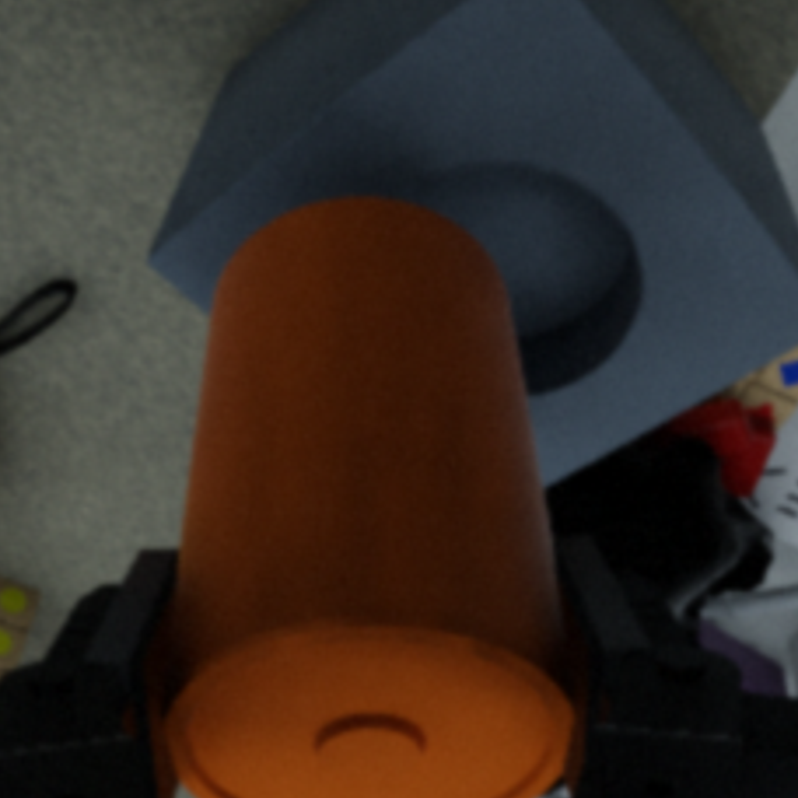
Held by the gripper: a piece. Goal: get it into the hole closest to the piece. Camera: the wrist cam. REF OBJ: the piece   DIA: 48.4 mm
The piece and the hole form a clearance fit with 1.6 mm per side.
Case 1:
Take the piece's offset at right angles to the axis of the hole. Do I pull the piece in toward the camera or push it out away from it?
Push it out away from the camera, 7 mm.
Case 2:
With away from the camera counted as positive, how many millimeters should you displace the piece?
7 mm
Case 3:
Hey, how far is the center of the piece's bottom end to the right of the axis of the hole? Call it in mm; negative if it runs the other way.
-23
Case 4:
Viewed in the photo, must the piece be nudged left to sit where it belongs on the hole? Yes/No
No
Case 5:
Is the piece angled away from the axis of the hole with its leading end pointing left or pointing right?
Left
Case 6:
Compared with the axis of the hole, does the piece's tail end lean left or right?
Right
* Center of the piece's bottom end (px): [360, 322]
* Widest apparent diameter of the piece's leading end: 297 px
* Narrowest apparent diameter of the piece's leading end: 237 px
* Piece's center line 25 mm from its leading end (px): [363, 425]
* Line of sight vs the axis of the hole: 36°
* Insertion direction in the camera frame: [0.11, -0.68, 0.73]
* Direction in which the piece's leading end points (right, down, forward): [0.00, -0.68, 0.73]
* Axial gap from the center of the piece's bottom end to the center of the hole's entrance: 22 mm
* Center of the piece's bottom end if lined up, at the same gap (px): [495, 365]
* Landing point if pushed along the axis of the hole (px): [372, 248]
